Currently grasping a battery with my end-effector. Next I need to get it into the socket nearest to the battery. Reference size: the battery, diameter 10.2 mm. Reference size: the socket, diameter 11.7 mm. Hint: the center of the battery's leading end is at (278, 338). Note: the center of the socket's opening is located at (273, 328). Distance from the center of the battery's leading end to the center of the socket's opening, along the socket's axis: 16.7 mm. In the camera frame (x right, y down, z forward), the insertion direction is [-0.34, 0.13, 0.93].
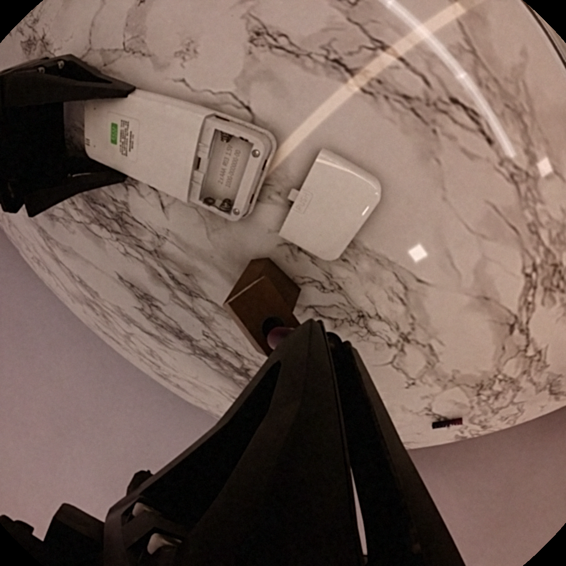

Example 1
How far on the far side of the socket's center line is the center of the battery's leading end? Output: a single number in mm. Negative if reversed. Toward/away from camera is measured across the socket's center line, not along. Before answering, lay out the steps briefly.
Leading end at (278, 338), socket at (273, 328)
Gap along the axis ≈ 16.7 mm
Pushed straight in, it lands at (267, 335)
Its miss has a component of 4.9 px towards the camera
Scale that way ≈ 1.92 px/mm
Offset = 4.9 / 1.92 = 2.6 mm
Final answer: -2.6

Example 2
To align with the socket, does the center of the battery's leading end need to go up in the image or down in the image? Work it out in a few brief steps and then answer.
Leading end at (278, 338), socket at (273, 328)
Gap along the axis ≈ 16.7 mm
Pushed straight in, it lands at (267, 335)
Its miss has a component of 8.5 px down in the image
Scale that way ≈ 2.0 px/mm
Offset = 8.5 / 2.0 = 4.2 mm
Final answer: Up

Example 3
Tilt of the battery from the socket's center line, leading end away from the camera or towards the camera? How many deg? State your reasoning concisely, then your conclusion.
Leading end at (278, 338)
30 mm back along its center line: (308, 345)
If it were straight, that would be at (307, 345)
The difference has a component of 0.9 px away from the camera
At about 2.75 px/mm, that's 0.9 / 2.75 = 0.3 mm
Its rear end leans asin(0.3 / 30) = 1° that way, so its leading end points towards the camera
Final answer: Towards, 1°

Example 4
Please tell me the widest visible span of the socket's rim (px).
23 px

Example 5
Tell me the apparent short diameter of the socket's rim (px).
22 px

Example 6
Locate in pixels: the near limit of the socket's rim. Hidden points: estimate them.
(262, 326)

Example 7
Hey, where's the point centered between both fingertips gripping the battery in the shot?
(319, 343)

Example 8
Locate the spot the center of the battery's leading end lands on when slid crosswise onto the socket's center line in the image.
(285, 329)
